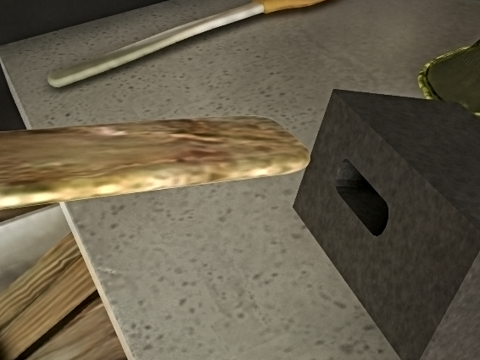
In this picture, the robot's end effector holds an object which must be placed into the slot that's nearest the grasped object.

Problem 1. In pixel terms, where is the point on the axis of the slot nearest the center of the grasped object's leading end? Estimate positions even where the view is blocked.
(268, 193)

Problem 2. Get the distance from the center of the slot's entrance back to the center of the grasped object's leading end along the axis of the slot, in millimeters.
30.9

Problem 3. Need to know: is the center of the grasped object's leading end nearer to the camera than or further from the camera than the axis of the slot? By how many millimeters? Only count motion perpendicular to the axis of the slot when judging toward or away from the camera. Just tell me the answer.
12.4 mm nearer

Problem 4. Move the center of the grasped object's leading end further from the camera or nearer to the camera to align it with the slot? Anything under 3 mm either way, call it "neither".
Further

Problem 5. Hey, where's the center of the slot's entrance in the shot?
(360, 196)

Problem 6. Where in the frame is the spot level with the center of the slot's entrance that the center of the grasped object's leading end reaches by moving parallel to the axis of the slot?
(389, 147)

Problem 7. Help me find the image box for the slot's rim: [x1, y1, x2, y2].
[335, 159, 388, 235]

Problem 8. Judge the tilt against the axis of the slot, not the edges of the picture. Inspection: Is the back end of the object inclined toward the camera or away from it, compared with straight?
The back end is inclined 9° toward the camera.

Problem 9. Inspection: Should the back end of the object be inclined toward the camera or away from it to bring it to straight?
The back end should be inclined 9° away from the camera.

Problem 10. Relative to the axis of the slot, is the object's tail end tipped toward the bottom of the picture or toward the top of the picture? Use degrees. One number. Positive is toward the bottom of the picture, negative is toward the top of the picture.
9

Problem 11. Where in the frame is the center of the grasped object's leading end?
(293, 140)

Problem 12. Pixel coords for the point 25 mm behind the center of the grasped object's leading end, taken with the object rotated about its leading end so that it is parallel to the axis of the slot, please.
(204, 134)

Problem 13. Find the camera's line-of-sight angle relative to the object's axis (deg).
53

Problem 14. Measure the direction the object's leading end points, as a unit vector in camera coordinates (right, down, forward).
[0.85, -0.16, 0.50]

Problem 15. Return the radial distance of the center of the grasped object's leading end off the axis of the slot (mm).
19.2
